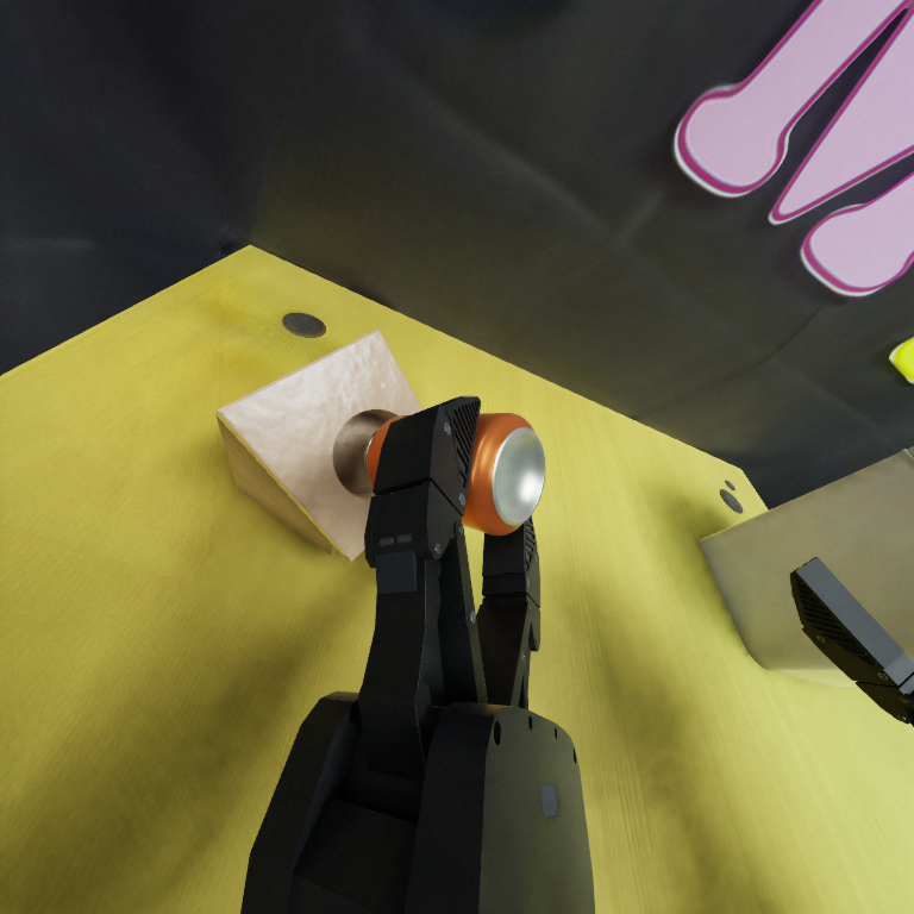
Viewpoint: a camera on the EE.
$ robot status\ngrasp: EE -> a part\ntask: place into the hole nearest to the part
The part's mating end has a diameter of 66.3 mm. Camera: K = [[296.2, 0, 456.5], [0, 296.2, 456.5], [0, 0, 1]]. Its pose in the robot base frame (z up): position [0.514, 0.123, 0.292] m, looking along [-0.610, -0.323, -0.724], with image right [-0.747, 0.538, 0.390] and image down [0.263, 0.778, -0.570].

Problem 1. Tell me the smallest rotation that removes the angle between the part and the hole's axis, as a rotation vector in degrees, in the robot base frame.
[3, 4, -4]
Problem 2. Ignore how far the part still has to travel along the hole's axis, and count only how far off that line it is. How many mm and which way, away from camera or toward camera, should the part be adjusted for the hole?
11 mm toward the camera.
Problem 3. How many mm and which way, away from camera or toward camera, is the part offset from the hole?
11 mm away from the camera.
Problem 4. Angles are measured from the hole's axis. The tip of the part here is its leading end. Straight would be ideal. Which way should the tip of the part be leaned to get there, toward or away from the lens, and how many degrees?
Away from the lens, 7°
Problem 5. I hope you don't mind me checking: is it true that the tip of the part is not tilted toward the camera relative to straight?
No
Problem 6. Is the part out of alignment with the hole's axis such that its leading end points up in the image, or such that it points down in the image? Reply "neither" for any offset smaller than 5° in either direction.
neither
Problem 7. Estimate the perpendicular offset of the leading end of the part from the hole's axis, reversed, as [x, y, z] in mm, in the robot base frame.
[10.4, -3.8, 3.1]
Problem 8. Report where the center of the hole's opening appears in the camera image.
(379, 455)
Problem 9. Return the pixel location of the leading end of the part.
(394, 458)
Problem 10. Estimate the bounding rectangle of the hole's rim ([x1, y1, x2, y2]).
[333, 409, 418, 500]
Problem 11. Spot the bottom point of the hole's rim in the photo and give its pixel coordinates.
(373, 500)
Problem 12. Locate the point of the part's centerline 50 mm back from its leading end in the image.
(438, 464)
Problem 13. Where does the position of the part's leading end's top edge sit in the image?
(399, 423)
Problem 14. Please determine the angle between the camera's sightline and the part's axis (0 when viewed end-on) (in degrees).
35°
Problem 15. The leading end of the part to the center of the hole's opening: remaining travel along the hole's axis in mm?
3 mm
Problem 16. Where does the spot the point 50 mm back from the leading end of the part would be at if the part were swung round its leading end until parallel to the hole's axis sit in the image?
(431, 462)
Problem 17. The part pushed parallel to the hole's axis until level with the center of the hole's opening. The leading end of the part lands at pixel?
(393, 457)
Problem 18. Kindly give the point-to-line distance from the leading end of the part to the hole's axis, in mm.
12 mm
